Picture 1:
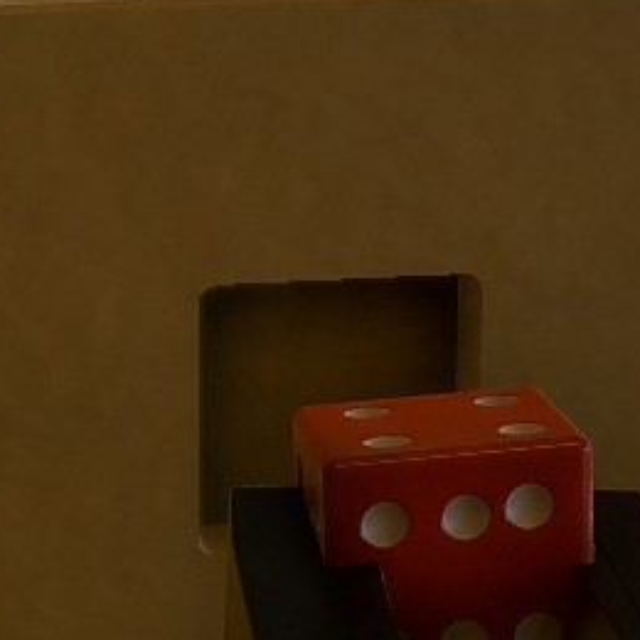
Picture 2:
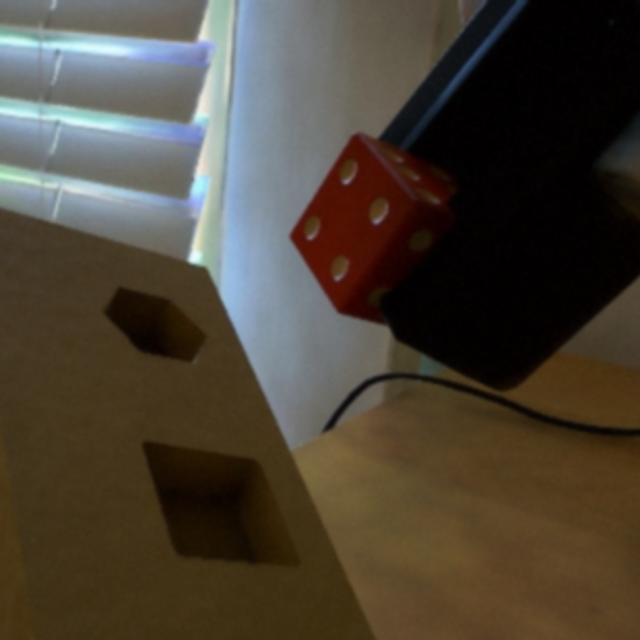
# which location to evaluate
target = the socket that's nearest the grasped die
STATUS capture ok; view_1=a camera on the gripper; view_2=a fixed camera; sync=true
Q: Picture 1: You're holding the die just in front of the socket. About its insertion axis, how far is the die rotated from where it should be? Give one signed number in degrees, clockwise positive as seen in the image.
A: -3°

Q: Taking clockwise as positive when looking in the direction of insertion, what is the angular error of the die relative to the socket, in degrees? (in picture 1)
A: -3°

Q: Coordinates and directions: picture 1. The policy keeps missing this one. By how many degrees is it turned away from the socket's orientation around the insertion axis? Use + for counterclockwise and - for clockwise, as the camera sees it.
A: 3°

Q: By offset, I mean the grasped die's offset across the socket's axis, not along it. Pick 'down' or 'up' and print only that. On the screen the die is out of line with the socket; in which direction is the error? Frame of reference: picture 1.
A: up

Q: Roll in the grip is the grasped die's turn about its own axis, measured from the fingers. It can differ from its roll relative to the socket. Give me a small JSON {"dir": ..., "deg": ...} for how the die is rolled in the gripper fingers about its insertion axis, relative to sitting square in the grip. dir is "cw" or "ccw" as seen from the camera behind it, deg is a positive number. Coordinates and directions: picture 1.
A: {"dir": "ccw", "deg": 5}

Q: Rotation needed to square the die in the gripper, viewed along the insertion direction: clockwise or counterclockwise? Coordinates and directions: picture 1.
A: Clockwise

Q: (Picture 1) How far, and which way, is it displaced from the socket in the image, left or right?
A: 2 mm left

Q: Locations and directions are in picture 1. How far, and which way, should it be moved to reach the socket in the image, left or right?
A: 2 mm right

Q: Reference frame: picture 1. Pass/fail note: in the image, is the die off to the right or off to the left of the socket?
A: Off to the left
